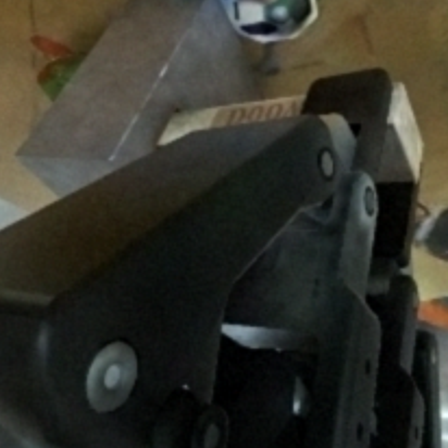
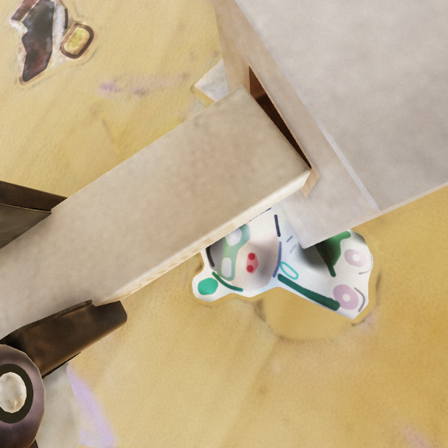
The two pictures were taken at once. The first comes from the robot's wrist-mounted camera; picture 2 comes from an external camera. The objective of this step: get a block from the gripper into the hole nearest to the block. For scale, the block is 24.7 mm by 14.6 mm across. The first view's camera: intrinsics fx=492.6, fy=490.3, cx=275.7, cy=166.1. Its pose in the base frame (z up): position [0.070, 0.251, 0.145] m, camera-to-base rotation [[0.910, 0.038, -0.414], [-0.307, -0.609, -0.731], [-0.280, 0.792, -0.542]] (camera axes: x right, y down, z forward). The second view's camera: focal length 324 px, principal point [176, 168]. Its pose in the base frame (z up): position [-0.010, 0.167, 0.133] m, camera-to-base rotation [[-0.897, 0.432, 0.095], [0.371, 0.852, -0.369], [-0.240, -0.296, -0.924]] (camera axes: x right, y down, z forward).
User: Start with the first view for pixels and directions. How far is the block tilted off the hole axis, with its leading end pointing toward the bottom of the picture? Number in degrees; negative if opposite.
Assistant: 5
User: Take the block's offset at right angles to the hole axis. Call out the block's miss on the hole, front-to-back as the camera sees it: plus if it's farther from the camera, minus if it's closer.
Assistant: -2.5 mm
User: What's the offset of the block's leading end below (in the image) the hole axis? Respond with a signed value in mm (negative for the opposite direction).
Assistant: -0.1
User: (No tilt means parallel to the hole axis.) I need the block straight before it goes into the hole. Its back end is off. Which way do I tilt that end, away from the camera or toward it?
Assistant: Away from the camera.
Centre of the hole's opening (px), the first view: [185, 153]
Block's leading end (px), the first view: [185, 153]
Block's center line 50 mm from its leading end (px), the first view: [320, 142]
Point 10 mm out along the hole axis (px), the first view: [210, 154]
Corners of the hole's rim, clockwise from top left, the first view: [177, 107], [210, 158], [193, 197], [155, 147]
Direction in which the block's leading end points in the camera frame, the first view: [-0.87, 0.05, 0.50]
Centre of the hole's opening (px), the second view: [276, 128]
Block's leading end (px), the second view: [274, 136]
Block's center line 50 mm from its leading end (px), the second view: [95, 250]
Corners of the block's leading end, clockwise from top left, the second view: [242, 82], [312, 170], [303, 187], [245, 111]
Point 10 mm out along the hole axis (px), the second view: [237, 147]
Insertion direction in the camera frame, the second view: [0.90, -0.43, -0.09]
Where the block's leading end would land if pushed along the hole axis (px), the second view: [280, 133]
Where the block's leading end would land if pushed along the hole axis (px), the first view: [181, 153]
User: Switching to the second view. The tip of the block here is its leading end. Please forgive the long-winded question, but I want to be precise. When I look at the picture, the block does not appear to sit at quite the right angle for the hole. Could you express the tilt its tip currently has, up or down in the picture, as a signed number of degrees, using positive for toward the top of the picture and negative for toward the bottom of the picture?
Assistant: +7°
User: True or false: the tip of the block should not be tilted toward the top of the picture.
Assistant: True
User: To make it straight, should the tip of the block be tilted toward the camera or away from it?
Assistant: The tip should be tilted 2° toward the camera.
